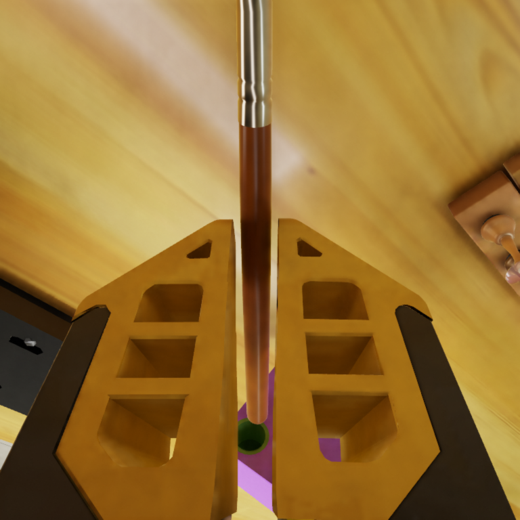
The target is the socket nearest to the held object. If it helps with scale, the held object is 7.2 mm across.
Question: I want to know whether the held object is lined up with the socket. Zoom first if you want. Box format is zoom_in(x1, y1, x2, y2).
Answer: zoom_in(200, 350, 340, 490)
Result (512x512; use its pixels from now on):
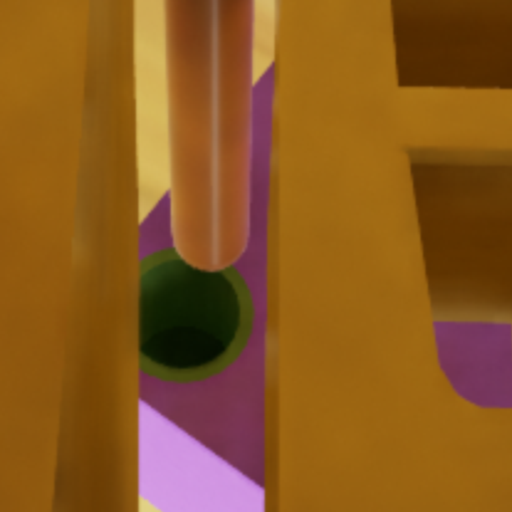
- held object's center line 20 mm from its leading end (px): (209, 126)
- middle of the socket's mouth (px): (182, 312)
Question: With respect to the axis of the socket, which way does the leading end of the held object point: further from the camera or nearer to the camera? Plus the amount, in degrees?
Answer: 0.9 degrees further
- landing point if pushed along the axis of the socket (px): (208, 327)
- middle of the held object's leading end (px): (210, 244)
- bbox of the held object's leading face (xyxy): [174, 211, 246, 278]
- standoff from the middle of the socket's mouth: 16.1 mm
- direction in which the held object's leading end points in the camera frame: [0.00, 0.75, 0.67]
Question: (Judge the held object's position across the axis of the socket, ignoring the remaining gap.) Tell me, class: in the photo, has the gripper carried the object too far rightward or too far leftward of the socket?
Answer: It has carried it too far rightward.
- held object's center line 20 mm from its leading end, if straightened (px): (213, 123)
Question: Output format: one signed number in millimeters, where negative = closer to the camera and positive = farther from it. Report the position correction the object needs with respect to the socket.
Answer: 1.6
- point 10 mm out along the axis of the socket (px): (182, 261)
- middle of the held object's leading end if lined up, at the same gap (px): (183, 228)
